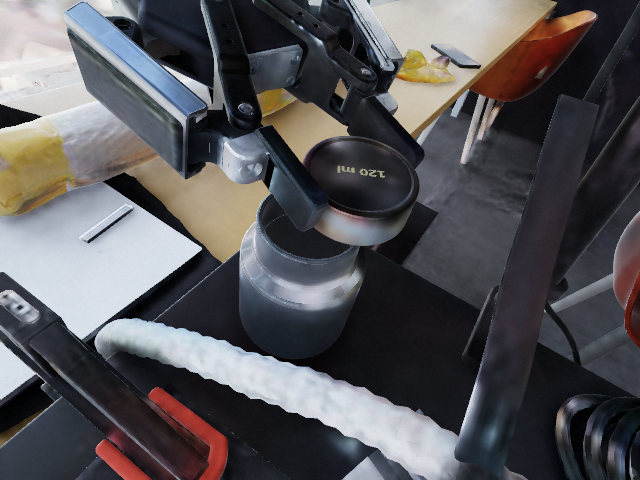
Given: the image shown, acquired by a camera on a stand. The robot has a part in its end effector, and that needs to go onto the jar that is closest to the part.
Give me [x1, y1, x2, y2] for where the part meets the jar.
[190, 70, 500, 380]
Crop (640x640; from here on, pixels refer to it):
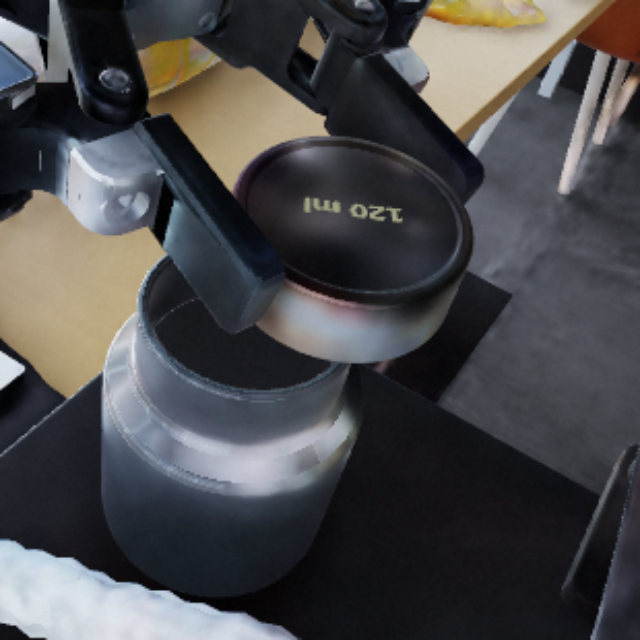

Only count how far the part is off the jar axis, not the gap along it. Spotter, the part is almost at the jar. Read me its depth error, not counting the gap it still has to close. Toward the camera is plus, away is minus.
-13 mm

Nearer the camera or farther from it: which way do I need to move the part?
Nearer the camera.

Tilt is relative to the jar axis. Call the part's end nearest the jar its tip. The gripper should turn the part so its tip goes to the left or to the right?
So the tip goes to the left.

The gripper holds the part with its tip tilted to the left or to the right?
The tip is tilted to the right.

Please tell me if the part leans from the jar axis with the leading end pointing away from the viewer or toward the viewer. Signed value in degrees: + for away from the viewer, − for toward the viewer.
4

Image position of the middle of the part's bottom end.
(337, 271)

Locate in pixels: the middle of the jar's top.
(251, 305)

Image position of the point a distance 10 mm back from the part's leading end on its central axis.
(346, 235)

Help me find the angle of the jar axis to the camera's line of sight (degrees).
48

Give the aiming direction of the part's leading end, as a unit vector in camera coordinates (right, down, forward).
[-0.12, 0.64, 0.76]

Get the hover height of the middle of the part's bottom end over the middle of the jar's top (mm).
3

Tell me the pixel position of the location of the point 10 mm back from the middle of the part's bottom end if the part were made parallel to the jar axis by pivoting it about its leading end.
(348, 233)

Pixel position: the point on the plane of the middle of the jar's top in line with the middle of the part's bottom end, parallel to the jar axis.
(334, 282)

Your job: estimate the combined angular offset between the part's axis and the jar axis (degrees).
5
